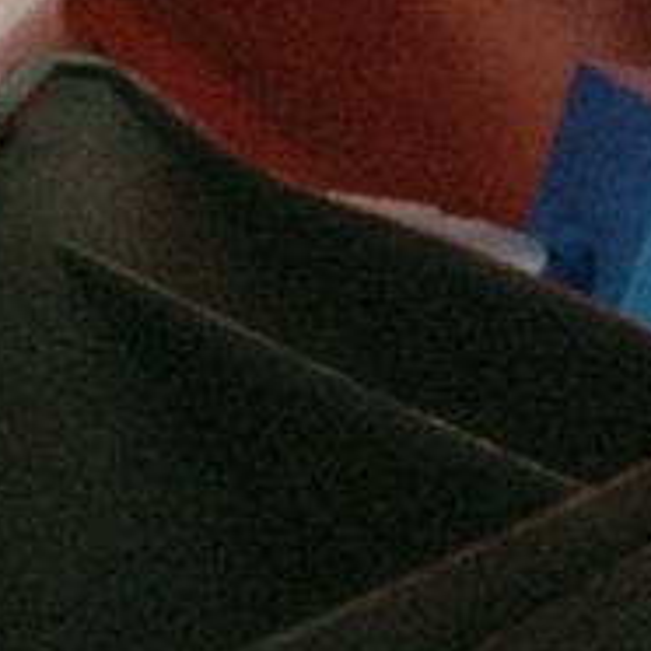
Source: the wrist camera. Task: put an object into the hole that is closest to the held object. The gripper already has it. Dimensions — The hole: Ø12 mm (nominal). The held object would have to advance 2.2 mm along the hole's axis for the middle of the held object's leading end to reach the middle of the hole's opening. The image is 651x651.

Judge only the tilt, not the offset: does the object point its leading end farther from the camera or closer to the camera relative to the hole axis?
farther
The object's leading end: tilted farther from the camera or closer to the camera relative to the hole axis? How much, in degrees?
13° farther
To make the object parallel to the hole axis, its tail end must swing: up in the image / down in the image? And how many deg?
2° down
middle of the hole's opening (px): [571, 272]
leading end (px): [559, 257]
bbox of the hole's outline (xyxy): [547, 229, 597, 315]
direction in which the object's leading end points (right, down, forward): [0.71, 0.04, 0.70]
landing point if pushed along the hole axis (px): [572, 258]
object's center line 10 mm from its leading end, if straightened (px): [497, 254]
